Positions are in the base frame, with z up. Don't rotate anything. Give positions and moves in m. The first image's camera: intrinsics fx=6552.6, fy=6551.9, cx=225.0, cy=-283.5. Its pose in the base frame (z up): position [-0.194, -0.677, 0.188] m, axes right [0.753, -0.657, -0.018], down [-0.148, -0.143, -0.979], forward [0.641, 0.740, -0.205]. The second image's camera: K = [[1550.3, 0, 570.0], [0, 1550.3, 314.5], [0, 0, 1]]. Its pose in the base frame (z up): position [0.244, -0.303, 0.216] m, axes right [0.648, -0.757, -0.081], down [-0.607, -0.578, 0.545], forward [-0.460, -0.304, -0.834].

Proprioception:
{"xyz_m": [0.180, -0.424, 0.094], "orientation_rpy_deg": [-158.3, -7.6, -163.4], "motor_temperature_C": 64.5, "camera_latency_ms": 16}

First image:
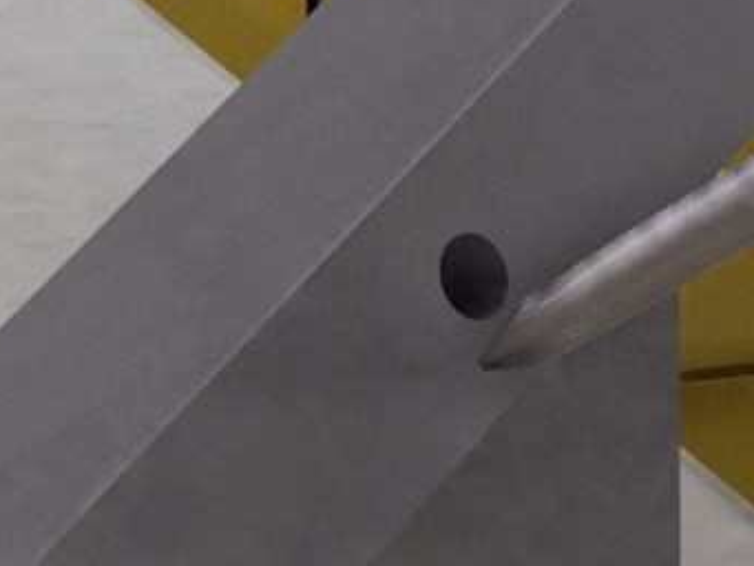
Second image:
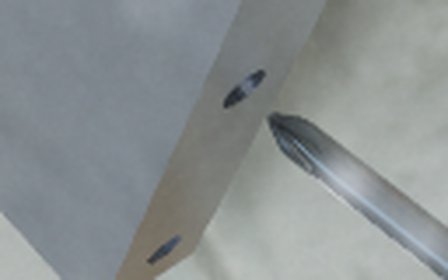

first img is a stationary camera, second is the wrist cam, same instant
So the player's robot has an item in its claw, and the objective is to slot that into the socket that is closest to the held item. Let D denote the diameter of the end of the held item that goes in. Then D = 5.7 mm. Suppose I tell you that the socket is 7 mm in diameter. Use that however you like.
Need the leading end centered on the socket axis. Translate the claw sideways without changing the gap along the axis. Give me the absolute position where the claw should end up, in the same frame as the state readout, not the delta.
[0.184, -0.422, 0.100]
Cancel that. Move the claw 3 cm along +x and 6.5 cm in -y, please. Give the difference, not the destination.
[0.030, -0.065, 0.000]
